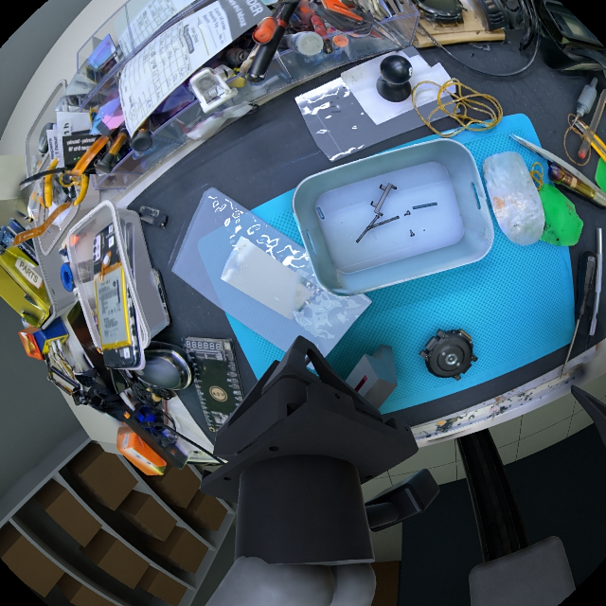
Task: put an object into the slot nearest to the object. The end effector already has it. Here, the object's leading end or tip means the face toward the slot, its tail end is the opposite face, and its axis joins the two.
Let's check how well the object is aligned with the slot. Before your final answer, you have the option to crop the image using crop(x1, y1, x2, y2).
crop(270, 350, 370, 450)
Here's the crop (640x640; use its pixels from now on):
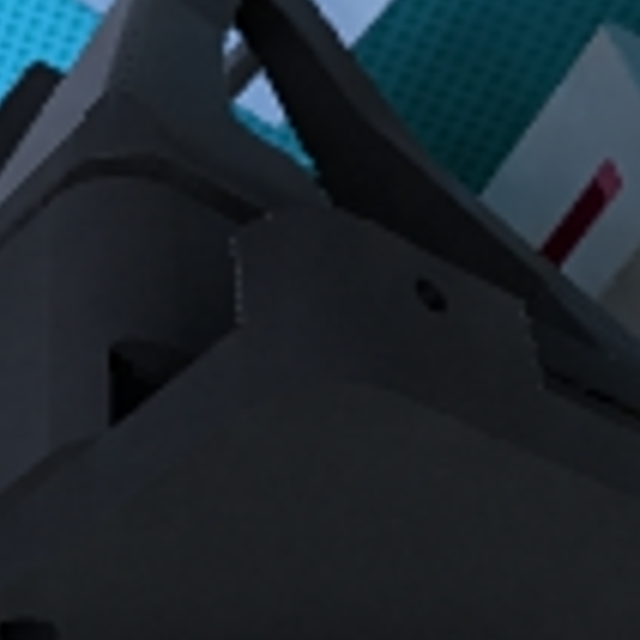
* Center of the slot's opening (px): x=536, y=275
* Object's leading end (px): x=265, y=117
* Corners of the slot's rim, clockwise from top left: x=595, y=176, x=607, y=201, x=477, y=369, x=468, y=343
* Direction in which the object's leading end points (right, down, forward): [0.79, 0.57, 0.20]
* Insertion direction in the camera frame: [0.87, 0.42, 0.26]
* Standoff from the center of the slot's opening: 33.3 mm
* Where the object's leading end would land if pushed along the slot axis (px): x=495, y=205
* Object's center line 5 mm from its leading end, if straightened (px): x=228, y=103

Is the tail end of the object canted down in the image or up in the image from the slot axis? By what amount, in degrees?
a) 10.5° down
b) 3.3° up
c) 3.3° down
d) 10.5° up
d

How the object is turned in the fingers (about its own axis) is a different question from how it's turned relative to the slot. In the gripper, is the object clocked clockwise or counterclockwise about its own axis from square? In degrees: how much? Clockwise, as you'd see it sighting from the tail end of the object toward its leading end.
Counterclockwise, 5.5°

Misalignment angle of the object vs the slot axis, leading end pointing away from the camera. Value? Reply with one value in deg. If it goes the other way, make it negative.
-0.4

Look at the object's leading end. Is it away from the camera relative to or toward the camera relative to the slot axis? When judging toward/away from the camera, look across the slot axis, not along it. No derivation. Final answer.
Away

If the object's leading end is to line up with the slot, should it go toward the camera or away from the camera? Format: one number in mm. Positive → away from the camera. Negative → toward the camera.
-14.7
